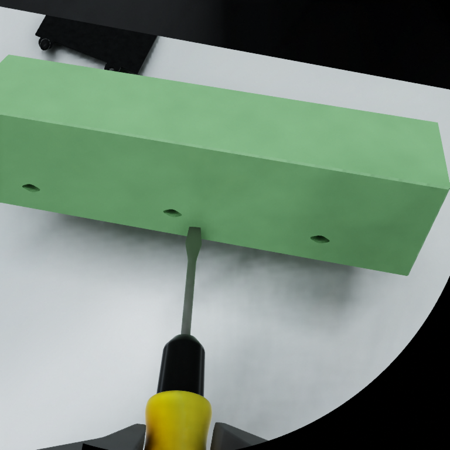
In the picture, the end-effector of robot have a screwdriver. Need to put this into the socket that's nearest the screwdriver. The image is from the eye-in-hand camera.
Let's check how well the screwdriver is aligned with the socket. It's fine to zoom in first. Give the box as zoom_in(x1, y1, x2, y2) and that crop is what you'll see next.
zoom_in(150, 190, 250, 290)
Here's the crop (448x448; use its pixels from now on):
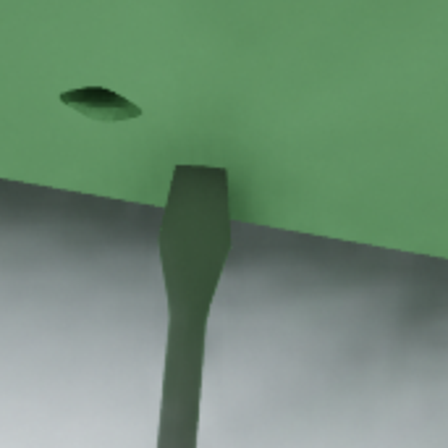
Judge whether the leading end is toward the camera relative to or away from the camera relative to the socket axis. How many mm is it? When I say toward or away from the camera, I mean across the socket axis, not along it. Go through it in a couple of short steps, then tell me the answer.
Leading end at [200, 167], socket at [100, 104]
Gap along the axis ≈ 1.9 mm
Pushed straight in, it lands at [206, 151]
Its miss has a component of 10.3 px away from the camera
Scale that way ≈ 9.03 px/mm
Offset = 10.3 / 9.03 = 1.1 mm
=> 1.1 mm away
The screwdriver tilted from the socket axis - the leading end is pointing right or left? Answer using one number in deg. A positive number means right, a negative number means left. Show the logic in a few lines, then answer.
Leading end at [200, 167]
20 mm back along its center line: [183, 365]
If it were straight, that would be at [140, 356]
The difference has a component of 43.1 px right
At about 13.88 px/mm, that's 43.1 / 13.88 = 3.1 mm
Its rear end leans asin(3.1 / 20) = 9° that way, so its leading end points left
=> -9
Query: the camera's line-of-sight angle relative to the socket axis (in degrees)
45
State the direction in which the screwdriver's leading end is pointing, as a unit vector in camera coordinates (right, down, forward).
[0.02, -0.71, 0.71]
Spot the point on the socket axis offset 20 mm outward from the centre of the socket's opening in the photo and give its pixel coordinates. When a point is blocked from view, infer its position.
[32, 288]
